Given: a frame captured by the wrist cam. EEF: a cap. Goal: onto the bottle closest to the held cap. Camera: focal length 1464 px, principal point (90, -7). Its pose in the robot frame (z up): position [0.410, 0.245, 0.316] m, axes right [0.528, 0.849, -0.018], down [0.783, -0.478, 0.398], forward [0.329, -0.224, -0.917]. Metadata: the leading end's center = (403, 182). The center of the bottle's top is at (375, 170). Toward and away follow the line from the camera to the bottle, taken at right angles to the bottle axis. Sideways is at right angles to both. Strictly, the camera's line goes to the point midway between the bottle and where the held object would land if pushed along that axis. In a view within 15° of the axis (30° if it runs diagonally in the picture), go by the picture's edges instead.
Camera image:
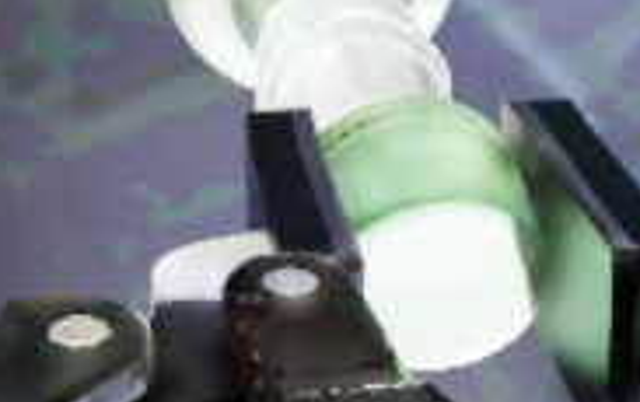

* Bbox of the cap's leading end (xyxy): [298, 94, 511, 264]
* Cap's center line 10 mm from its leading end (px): (420, 236)
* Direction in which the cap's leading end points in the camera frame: [0.00, -0.50, 0.87]
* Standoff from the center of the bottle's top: 4 mm
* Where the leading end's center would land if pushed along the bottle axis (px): (398, 165)
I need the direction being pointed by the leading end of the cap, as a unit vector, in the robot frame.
[-0.10, 0.04, -0.99]
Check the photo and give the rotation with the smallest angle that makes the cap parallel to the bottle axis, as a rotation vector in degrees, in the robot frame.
[-3, -6, 0]
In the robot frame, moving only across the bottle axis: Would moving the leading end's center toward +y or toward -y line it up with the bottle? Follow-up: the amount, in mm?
-y, 3 mm
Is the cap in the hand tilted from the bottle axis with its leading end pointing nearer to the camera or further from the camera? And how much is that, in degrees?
Nearer, 6°
